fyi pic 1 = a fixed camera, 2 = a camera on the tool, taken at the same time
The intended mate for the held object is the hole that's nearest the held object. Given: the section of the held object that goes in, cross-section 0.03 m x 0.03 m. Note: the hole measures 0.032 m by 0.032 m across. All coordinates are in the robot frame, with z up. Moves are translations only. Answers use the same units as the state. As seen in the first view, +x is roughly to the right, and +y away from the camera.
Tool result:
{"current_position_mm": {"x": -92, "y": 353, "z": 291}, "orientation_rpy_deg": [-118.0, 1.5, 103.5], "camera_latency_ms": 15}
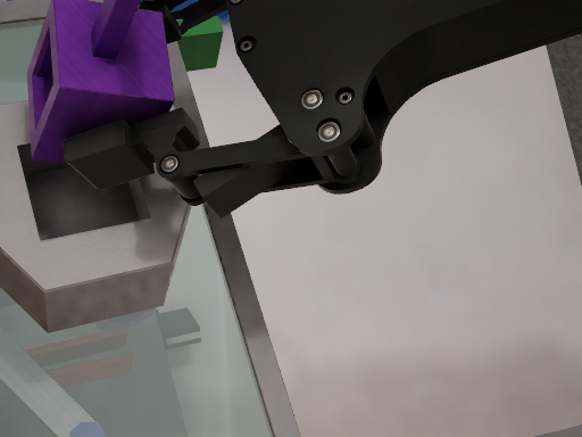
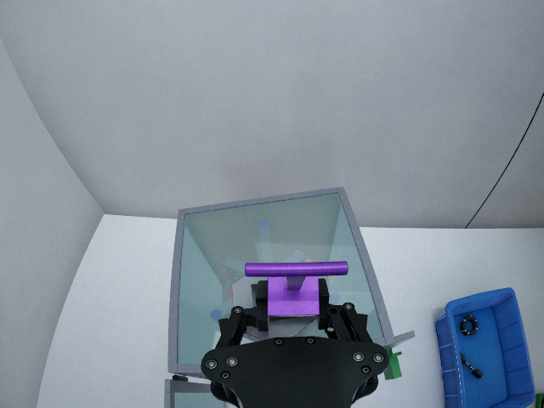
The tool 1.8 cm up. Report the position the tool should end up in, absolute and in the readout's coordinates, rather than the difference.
{"x": -92, "y": 353, "z": 309}

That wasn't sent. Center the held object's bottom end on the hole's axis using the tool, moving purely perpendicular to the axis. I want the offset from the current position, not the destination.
{"x": 2, "y": -13, "z": 0}
